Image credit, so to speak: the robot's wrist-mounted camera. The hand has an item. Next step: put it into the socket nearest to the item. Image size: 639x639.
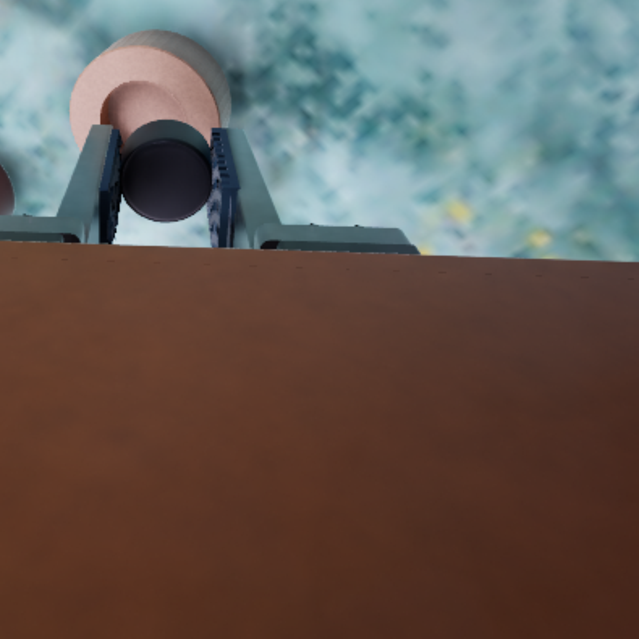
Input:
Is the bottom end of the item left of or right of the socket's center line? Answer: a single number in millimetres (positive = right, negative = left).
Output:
+14.6

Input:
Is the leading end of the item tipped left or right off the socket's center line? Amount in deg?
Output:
Left, 14°

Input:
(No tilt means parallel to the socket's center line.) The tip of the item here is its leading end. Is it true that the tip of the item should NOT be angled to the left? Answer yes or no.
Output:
yes
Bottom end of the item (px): (166, 161)
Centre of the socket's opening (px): (142, 123)
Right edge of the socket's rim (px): (186, 128)
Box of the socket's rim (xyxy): [100, 80, 186, 164]
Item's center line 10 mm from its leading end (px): (166, 177)
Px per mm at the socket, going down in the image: 2.9
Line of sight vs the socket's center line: 26°
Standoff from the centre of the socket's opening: 27.7 mm
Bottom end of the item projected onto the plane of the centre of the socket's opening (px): (186, 126)
